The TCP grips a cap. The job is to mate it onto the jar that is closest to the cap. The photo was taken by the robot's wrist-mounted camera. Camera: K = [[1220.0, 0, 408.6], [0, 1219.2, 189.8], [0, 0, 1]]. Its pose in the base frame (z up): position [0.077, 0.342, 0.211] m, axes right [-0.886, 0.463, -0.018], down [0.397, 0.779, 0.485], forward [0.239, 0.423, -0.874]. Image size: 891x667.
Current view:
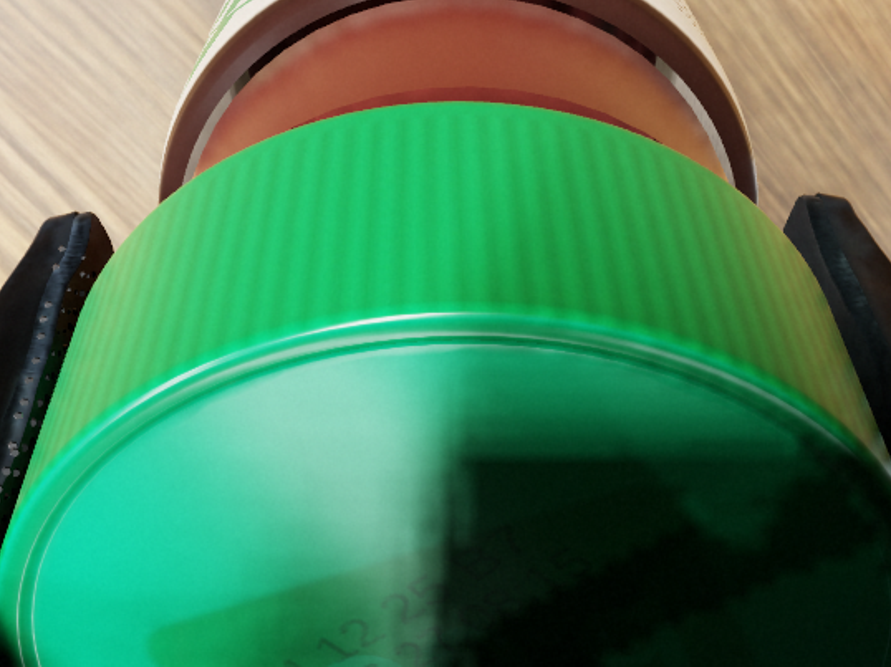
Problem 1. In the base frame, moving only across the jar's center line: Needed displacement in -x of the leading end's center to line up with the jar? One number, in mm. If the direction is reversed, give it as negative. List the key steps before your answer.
Move right ≈ 0.8 mm, along [-0.90, 0.43, 0.00]
Move away from the camera ≈ -0.7 mm, along [0.43, 0.90, 0.00]
x: 0.8 × -0.9 + -0.7 × 0.43 = -1.0 mm
=> 1.0
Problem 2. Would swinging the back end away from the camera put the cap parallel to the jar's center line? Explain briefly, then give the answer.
Leading end at (452, 434)
20 mm back along its center line: (457, 625)
If it were straight, that would be at (456, 611)
The difference has a component of 14.2 px away from the camera
At about 9.43 px/mm, that's 14.2 / 9.43 = 1.5 mm
Its back end leans asin(1.5 / 20) = 4° that way, so its leading end points toward the camera
=> No
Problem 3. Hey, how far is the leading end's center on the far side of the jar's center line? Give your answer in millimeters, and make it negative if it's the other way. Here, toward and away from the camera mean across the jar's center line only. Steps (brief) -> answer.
Leading end at (452, 434), jar at (460, 373)
Gap along the axis ≈ 7.7 mm
Pushed straight on, it lands at (451, 379)
Its miss has a component of 5.9 px away from the camera
Scale that way ≈ 8.5 px/mm
Offset = 5.9 / 8.5 = 0.7 mm
=> 0.7
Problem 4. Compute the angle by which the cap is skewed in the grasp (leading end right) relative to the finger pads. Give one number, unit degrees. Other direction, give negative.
0
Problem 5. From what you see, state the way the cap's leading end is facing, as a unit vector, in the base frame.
[-0.03, -0.07, -1.00]
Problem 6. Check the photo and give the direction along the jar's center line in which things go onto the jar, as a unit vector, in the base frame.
[0.00, 0.00, -1.00]
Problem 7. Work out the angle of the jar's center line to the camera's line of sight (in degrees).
38°
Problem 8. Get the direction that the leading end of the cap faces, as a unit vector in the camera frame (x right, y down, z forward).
[0.01, -0.55, 0.84]
